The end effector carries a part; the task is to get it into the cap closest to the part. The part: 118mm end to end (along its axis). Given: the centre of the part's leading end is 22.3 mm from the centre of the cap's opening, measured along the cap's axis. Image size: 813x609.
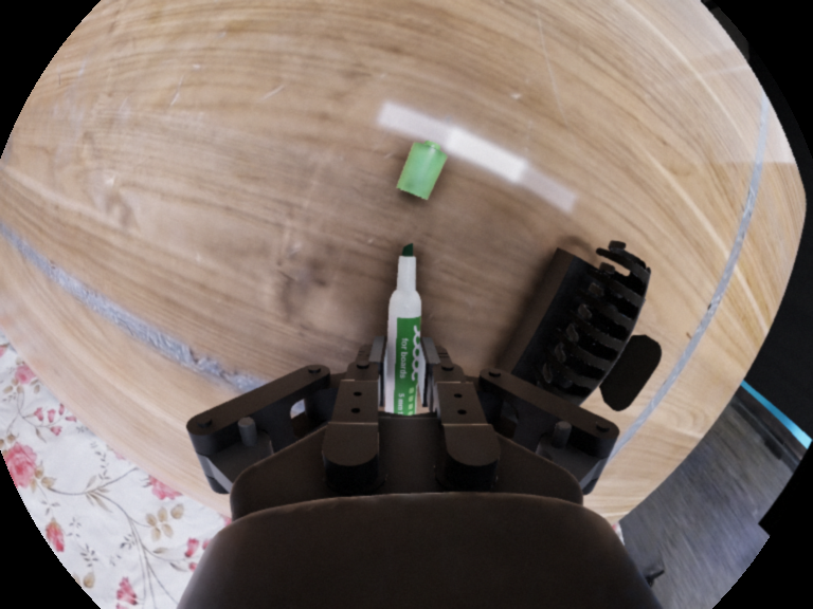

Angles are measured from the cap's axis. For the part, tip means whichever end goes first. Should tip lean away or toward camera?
toward
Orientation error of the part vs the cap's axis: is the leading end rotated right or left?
Left
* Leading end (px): (409, 243)
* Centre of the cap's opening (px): (411, 193)
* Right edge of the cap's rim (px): (421, 197)
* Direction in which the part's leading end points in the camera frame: [0.04, -0.97, -0.23]
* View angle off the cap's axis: 89°
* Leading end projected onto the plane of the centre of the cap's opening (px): (427, 200)
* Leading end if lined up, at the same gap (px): (394, 236)
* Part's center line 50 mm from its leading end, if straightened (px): (374, 330)
